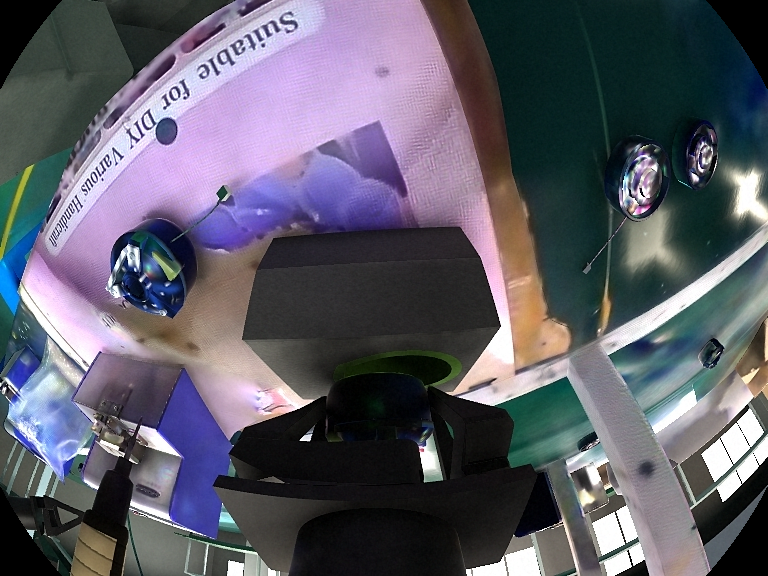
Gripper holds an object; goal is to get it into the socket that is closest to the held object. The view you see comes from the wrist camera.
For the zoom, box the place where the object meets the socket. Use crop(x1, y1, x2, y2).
crop(280, 270, 540, 530)
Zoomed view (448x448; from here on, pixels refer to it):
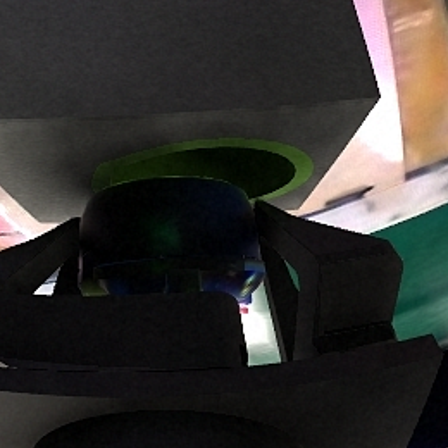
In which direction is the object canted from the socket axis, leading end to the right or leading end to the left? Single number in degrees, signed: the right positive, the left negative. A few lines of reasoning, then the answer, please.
Leading end at (167, 197)
30 mm back along its center line: (171, 279)
If it were straight, that would be at (171, 279)
The difference has a component of 0.1 px to the right
At about 2.95 px/mm, that's 0.1 / 2.95 = 0.0 mm
Its rear end leans asin(0.0 / 30) = 0° that way
=> 0
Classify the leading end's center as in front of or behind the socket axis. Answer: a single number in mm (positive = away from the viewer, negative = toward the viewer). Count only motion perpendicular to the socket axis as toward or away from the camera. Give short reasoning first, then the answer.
Leading end at (167, 197), socket at (203, 182)
Gap along the axis ≈ 2.8 mm
Pushed straight in, it lands at (166, 190)
Its miss has a component of 5.6 px away from the viewer
Scale that way ≈ 0.82 px/mm
Offset = 5.6 / 0.82 = 6.8 mm
=> 6.8
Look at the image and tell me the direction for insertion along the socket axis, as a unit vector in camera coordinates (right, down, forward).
[-0.06, -0.82, 0.57]
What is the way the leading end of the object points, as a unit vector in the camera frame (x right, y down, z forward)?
[-0.06, -0.83, 0.56]
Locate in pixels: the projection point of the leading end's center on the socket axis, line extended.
(204, 190)
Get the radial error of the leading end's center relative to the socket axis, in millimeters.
14.8
